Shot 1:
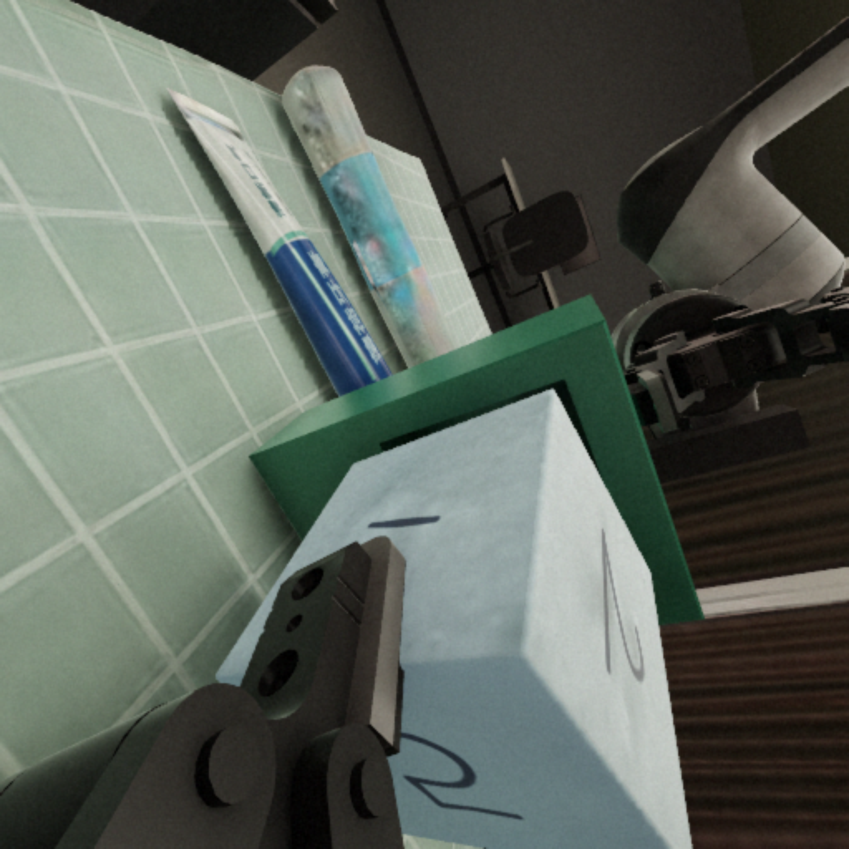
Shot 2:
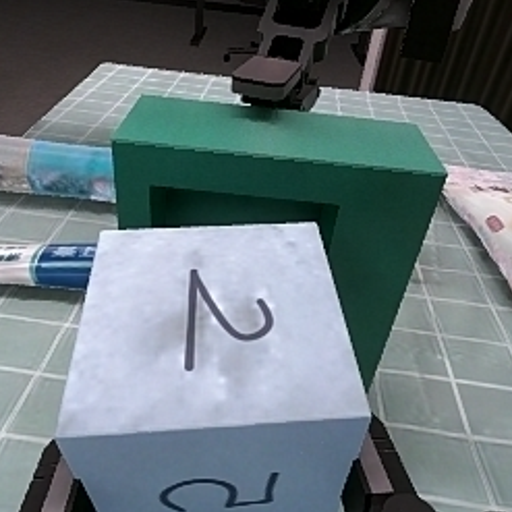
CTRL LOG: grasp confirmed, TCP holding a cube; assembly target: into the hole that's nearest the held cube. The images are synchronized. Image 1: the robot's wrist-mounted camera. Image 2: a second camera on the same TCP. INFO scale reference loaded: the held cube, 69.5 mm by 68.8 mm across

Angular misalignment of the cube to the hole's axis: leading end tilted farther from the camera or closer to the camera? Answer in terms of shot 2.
closer
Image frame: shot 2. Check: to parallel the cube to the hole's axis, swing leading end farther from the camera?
yes
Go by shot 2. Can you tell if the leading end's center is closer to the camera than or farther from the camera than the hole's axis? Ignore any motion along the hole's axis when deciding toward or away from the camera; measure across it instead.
closer
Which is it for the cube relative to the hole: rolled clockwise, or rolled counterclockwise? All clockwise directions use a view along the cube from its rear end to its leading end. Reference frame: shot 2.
counterclockwise
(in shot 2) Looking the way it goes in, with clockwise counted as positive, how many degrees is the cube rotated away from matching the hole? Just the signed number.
-4.7
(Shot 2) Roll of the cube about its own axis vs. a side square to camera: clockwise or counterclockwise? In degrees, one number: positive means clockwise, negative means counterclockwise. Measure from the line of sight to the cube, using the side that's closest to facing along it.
-0.8
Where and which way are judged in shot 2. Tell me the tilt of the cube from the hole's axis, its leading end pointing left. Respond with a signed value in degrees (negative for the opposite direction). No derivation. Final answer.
7.7
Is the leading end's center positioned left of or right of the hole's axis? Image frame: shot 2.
left
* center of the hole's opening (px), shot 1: [502, 497]
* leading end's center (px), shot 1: [496, 515]
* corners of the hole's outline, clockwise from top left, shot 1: [378, 443], [564, 378], [630, 554], [455, 587]
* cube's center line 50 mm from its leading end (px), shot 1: [463, 672]
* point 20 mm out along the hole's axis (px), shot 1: [496, 531]
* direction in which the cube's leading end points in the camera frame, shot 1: [0.28, -0.55, 0.79]
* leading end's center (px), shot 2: [214, 298]
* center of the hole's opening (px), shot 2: [237, 270]
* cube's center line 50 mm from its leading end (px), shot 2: [218, 422]
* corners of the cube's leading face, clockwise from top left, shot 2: [99, 229], [316, 221], [299, 350], [132, 359]
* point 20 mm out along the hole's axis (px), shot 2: [234, 301]
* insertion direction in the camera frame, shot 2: [0.04, -0.59, 0.81]
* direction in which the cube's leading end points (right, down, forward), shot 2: [-0.08, -0.68, 0.73]
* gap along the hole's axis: 23.1 mm
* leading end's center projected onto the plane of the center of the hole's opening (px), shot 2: [219, 261]
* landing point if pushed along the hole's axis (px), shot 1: [502, 478]
